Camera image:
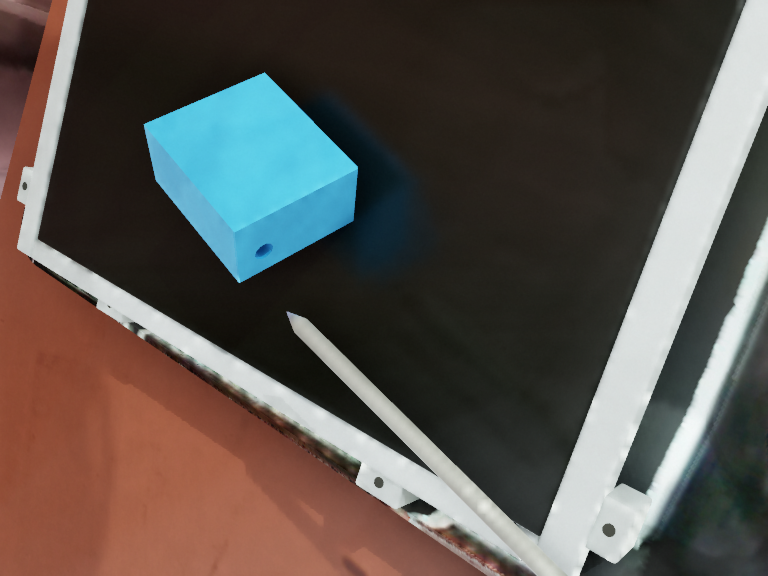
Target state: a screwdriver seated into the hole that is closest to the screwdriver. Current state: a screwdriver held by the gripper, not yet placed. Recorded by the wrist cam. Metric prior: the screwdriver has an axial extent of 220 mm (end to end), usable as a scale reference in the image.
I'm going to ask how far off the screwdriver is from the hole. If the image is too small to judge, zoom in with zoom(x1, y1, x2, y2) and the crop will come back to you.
zoom(170, 190, 360, 380)
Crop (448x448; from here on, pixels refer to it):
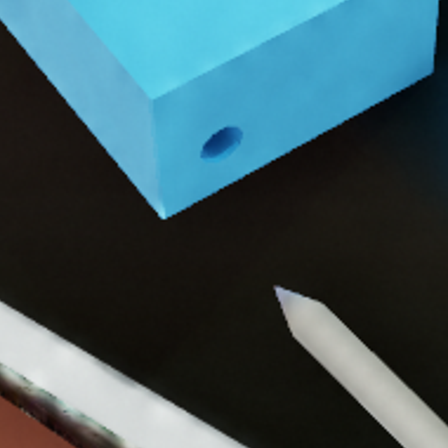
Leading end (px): (273, 285)
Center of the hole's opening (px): (221, 144)
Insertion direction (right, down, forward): [-0.62, -0.67, 0.40]
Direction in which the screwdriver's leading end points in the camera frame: [-0.69, -0.63, 0.37]
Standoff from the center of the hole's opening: 20.4 mm
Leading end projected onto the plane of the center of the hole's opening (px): (170, 161)
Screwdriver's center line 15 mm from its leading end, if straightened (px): (354, 382)
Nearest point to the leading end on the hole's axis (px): (324, 265)
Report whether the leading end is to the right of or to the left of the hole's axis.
Left
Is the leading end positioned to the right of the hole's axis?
No
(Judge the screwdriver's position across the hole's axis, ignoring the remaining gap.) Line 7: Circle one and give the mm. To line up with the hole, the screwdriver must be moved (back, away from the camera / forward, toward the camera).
Back, away from the camera, 4.2 mm
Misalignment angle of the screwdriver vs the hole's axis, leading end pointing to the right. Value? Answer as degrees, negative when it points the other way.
-5
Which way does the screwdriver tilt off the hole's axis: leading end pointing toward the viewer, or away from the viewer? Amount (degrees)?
Toward, 1°
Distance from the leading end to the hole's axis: 7.1 mm
